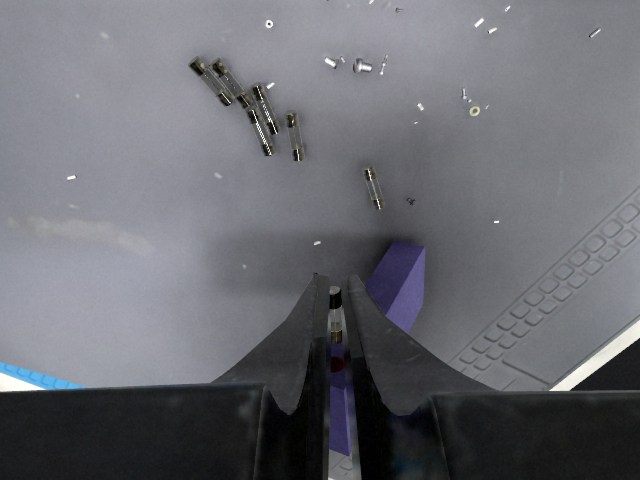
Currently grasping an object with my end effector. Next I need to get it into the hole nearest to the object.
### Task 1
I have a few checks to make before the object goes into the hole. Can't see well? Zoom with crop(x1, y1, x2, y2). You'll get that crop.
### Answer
crop(280, 260, 430, 410)
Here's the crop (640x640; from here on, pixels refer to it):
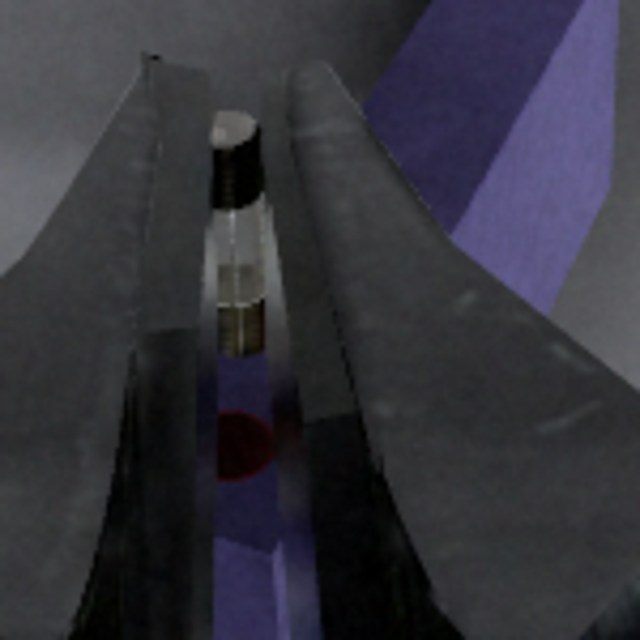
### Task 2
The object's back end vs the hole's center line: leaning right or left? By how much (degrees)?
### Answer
0°
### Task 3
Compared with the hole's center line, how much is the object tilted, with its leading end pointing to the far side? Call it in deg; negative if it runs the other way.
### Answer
0
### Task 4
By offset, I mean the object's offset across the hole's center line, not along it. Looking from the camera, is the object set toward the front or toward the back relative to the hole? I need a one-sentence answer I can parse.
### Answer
It is set toward the back.
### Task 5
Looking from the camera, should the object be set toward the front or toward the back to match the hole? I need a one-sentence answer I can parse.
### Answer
It should be set toward the front.
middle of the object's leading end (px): (240, 338)
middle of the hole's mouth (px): (228, 445)
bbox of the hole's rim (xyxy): [184, 413, 272, 478]
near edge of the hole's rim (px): (230, 478)
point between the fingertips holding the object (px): (225, 50)
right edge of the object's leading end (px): (274, 335)
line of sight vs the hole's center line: 45°
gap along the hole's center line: 7.9 mm
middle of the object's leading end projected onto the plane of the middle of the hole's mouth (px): (246, 414)
